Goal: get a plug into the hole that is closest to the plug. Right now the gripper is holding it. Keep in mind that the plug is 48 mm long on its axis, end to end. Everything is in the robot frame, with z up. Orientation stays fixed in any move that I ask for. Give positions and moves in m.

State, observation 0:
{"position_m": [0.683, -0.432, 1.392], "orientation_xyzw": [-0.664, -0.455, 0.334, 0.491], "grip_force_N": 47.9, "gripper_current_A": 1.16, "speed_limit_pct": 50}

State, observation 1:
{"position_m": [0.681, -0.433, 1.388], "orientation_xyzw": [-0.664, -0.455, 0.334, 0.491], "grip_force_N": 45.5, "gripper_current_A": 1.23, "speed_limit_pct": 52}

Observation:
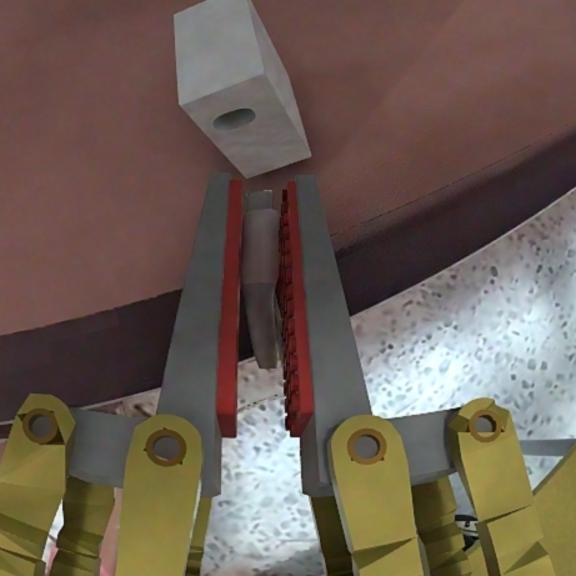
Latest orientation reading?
[-0.664, -0.455, 0.334, 0.491]

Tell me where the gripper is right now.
[0.681, -0.433, 1.388]
